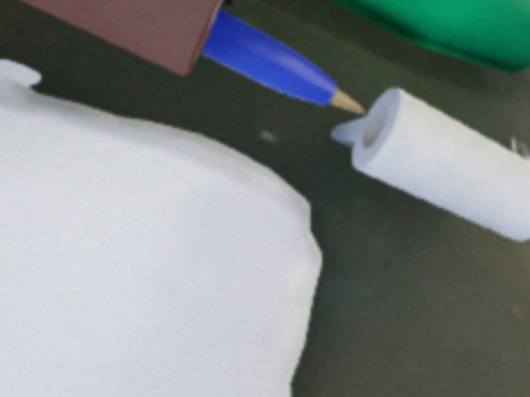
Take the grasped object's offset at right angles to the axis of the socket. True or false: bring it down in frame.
True

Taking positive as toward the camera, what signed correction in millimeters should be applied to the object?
+4.0 mm
